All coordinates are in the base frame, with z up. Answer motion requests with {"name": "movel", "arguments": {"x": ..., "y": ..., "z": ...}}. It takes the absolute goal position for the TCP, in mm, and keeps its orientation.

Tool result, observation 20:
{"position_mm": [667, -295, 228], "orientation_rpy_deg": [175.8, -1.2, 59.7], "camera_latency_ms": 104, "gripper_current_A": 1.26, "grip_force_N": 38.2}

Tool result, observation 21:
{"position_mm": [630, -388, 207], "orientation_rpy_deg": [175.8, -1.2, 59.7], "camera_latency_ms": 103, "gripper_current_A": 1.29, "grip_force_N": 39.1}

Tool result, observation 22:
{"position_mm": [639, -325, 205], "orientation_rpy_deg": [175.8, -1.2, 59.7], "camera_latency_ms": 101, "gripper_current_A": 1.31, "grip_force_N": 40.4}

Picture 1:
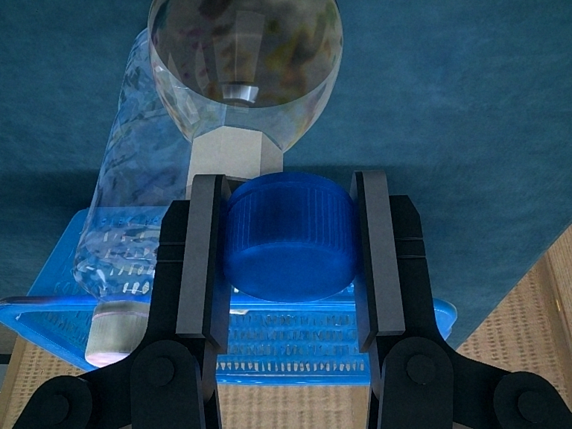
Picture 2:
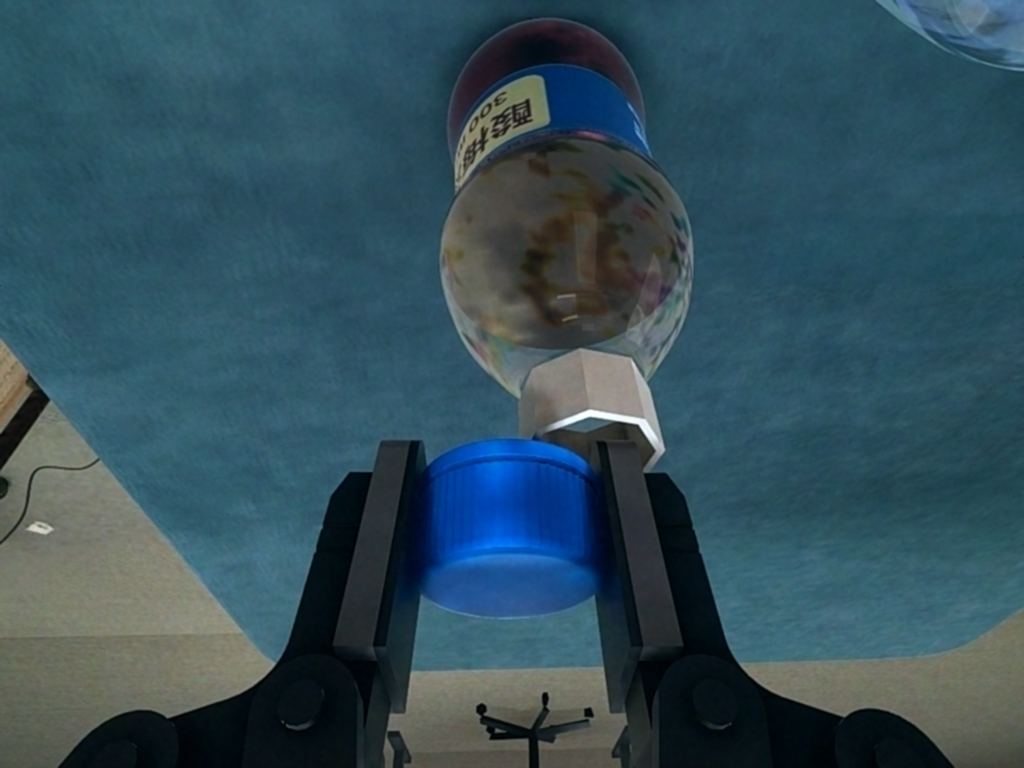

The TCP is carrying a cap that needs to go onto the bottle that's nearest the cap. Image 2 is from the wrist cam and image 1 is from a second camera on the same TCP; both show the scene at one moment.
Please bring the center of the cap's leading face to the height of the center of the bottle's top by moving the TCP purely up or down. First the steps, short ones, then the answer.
Now at [639, -325, 205]
Move by [0, 0, -4]
x: 639 + 0 = 639
y: -325 + 0 = -325
z: 205 - 4 = 201
So: {"name": "movel", "arguments": {"x": 639, "y": -325, "z": 201}}
